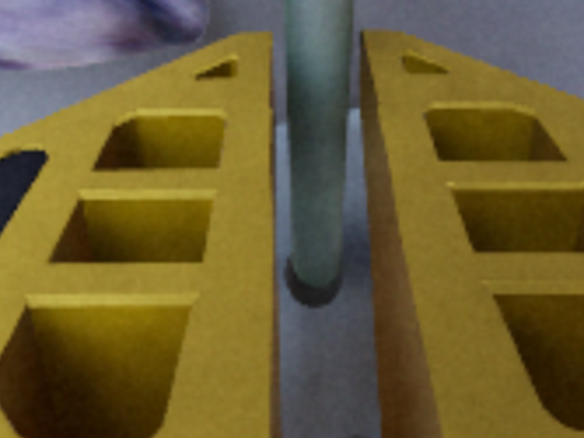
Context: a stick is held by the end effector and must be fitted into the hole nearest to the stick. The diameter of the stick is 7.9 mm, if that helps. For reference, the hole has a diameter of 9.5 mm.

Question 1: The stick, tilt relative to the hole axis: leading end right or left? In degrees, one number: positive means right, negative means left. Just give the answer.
-1
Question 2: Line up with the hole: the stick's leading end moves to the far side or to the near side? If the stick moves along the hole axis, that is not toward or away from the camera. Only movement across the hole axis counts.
Near side
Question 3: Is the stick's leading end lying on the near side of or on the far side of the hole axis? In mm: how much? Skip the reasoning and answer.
1.8 mm to the far side
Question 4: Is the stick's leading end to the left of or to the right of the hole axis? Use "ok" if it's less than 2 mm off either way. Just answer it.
ok
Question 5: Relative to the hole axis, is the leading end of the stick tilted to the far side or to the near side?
Far side
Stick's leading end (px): (316, 258)
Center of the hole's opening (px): (313, 273)
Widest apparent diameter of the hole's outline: 67 px
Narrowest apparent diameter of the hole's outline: 59 px
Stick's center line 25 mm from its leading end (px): (317, 182)
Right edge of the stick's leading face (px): (340, 258)
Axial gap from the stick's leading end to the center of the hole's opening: 0.8 mm
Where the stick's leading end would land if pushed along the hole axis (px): (316, 261)
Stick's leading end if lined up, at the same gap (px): (313, 270)
